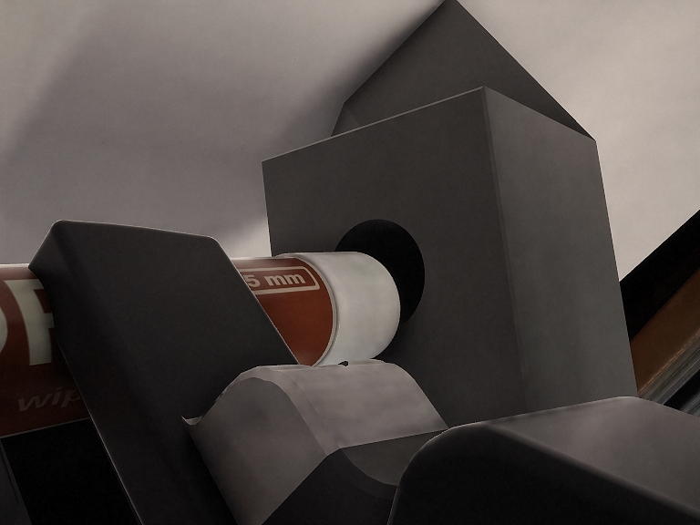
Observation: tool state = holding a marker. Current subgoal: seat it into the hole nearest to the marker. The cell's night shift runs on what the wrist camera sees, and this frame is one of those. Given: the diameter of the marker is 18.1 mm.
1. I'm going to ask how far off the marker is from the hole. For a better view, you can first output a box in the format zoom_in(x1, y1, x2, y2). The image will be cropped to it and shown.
zoom_in(160, 100, 480, 420)
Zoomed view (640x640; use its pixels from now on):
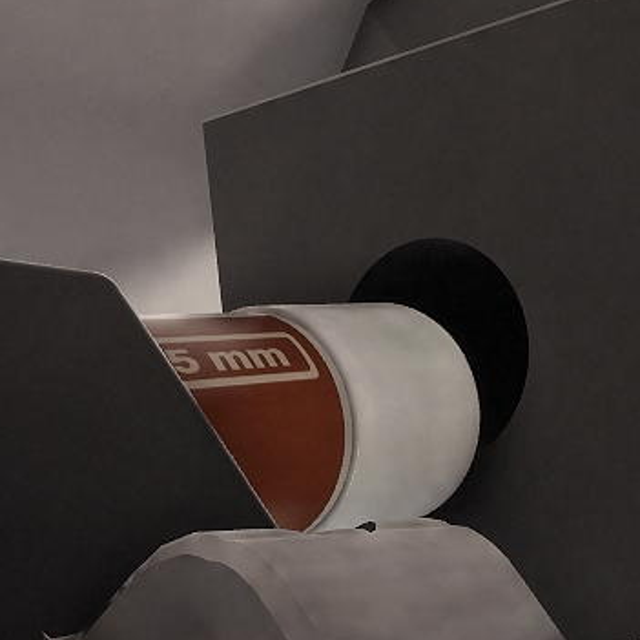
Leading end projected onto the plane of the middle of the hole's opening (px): [403, 412]
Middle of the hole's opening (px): [429, 352]
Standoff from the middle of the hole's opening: 2.3 mm
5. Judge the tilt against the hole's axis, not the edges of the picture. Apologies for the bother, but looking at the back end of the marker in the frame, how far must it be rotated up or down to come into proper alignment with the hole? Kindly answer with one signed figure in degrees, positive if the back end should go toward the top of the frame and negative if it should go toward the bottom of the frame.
+4°
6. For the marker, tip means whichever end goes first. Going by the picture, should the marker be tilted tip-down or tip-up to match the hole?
tip-down
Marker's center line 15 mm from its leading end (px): [275, 426]
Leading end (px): [387, 412]
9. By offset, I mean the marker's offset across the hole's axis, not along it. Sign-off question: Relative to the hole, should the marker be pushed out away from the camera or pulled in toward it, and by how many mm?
In toward the camera, 2.4 mm
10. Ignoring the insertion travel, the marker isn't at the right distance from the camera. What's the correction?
Bring it closer to the camera.
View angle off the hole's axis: 34°
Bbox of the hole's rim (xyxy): [337, 237, 528, 468]
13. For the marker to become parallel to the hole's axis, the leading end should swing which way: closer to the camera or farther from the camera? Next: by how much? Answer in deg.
Closer, 1°
